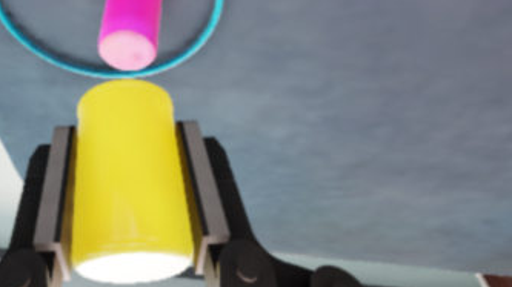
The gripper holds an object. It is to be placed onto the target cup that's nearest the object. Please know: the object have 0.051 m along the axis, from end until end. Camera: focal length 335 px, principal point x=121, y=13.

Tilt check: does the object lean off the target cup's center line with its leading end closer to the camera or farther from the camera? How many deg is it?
1 degree farther

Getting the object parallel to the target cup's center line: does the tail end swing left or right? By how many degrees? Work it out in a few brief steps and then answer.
Leading end at x=125, y=109
50 mm back along its center line: x=133, y=262
If it were straight, that would be at x=106, y=261
The difference has a component of 26.6 px right
At about 3.6 px/mm, that's 26.6 / 3.6 = 7.4 mm
Its tail end leans asin(7.4 / 50) = 9° that way, so its leading end points left
=> 9 degrees left

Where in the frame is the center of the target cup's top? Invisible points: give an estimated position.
x=126, y=52

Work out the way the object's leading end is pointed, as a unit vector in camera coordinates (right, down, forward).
[-0.04, -0.63, 0.77]

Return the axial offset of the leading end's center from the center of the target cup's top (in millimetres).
33.1

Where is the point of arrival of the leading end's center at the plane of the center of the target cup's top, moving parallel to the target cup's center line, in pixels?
x=132, y=49
